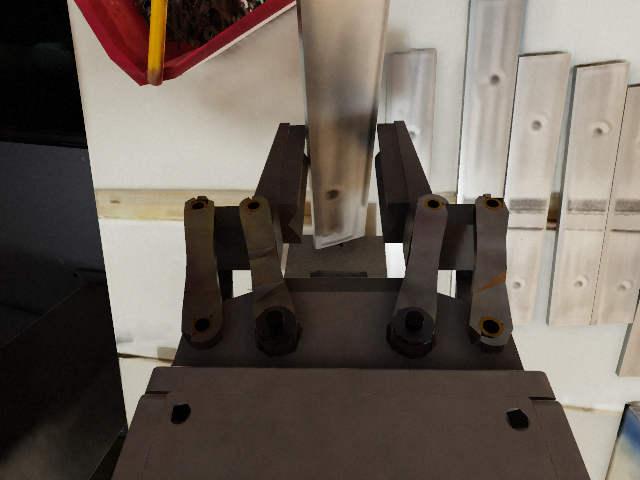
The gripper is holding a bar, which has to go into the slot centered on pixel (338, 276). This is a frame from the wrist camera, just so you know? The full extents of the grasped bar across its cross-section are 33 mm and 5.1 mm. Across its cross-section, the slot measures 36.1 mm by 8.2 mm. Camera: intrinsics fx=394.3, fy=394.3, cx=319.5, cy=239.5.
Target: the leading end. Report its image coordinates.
[339, 239]
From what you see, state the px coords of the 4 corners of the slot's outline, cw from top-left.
[310, 270], [367, 271], [367, 281], [309, 280]
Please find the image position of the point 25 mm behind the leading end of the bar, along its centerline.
[339, 215]
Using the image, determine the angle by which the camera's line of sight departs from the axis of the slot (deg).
39
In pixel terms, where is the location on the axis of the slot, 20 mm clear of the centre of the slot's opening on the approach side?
[338, 254]
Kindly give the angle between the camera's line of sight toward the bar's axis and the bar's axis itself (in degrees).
35
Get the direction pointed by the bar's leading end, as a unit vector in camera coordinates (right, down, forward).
[0.03, 0.58, 0.82]
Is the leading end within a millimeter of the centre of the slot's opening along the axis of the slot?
no
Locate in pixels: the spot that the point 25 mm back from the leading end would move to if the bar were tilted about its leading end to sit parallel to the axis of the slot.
[339, 210]
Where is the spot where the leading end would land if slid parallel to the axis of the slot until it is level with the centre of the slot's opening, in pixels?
[339, 253]
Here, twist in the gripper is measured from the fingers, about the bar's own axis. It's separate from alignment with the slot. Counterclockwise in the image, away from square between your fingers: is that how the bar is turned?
Yes
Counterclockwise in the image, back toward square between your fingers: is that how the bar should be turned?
No
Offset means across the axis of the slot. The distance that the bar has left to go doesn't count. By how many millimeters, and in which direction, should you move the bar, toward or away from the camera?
18.9 mm toward the camera
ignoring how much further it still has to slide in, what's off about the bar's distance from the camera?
it's too far
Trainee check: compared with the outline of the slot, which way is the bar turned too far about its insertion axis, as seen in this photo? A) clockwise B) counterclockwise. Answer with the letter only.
B
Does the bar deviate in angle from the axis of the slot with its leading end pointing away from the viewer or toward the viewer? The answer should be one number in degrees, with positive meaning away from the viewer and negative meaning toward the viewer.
9
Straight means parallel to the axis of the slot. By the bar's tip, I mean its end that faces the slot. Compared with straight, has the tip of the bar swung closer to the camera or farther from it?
farther
